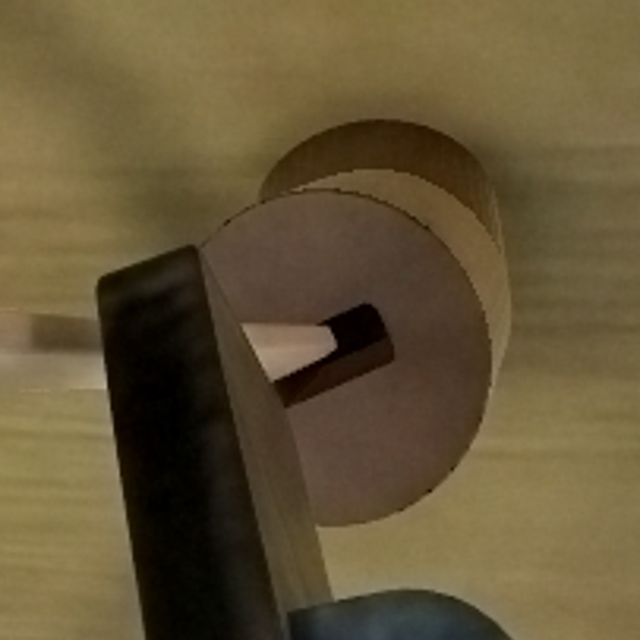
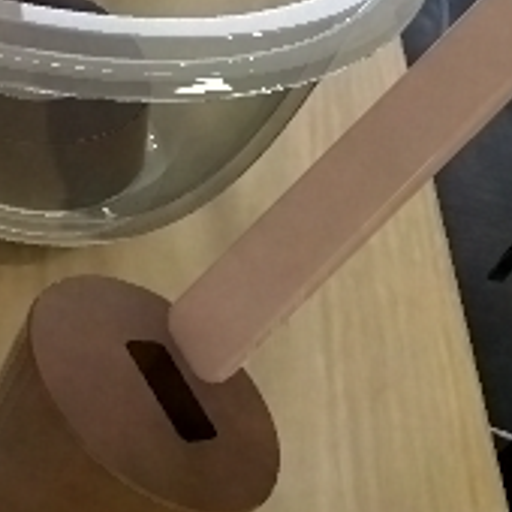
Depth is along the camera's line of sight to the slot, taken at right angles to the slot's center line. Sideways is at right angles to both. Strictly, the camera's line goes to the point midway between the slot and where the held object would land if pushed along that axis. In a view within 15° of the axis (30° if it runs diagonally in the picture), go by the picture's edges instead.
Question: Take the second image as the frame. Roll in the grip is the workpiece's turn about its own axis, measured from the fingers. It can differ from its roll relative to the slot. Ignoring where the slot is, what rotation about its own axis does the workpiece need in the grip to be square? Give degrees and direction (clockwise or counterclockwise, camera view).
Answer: 5° clockwise
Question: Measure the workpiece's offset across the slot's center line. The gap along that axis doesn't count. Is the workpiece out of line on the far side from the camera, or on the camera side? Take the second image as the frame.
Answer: On the far side from the camera, 2.6 mm.
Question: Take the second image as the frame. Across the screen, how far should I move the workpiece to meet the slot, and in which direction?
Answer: 1.4 mm to the right
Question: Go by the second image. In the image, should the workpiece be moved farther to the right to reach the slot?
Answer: Yes
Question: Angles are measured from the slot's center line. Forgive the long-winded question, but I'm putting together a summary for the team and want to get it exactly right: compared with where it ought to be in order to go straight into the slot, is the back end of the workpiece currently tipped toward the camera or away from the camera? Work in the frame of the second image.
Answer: Away
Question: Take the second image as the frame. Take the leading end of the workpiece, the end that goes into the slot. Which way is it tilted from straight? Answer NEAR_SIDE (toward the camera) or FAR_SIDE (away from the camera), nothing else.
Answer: NEAR_SIDE
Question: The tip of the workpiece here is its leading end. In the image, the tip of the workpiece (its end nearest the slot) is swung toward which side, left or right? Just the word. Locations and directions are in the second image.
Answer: left
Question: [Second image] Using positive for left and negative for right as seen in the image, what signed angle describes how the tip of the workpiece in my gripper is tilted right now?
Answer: 6°
